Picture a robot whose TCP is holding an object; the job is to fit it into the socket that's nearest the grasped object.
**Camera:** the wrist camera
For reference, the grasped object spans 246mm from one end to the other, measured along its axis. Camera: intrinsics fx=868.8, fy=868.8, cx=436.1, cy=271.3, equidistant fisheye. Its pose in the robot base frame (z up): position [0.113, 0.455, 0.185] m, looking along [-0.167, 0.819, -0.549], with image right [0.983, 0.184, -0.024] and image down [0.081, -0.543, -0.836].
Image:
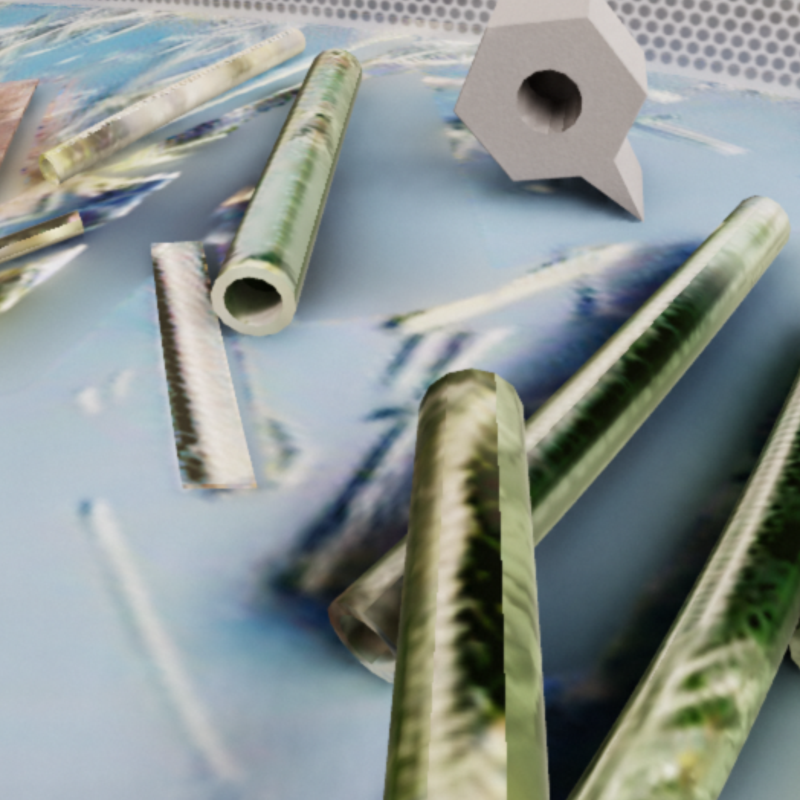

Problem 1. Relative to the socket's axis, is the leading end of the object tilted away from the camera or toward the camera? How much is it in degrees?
Away, 8°

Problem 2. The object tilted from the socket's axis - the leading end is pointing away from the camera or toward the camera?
Away

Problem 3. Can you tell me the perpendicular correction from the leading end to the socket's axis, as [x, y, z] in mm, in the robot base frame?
[4.6, 0.0, 5.1]

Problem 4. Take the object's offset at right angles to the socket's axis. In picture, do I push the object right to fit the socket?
Yes

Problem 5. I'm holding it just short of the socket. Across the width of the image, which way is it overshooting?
To the left.

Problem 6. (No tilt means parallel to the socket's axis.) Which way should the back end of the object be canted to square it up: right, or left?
It should be canted left.

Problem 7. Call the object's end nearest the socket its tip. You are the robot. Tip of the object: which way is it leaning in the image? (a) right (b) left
b

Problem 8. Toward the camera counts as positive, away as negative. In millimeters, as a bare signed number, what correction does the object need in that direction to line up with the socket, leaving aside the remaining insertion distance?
6

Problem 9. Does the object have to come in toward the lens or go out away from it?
in

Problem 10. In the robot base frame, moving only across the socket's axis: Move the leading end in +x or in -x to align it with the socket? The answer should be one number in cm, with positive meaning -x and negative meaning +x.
-0.5

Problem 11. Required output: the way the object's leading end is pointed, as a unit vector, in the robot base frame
[-0.15, 0.98, -0.12]

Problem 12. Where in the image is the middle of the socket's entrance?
(549, 102)

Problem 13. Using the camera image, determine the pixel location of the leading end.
(470, 414)

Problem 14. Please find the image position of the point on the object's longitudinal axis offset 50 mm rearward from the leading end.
(470, 568)

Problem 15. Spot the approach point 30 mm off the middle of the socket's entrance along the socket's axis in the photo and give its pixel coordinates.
(543, 132)

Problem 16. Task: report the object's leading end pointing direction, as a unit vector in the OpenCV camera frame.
[0.03, -0.44, 0.90]

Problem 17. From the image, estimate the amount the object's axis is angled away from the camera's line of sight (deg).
36°

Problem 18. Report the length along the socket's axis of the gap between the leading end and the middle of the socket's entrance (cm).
18.0 cm

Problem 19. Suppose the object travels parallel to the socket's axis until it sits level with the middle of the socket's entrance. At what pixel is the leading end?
(537, 113)
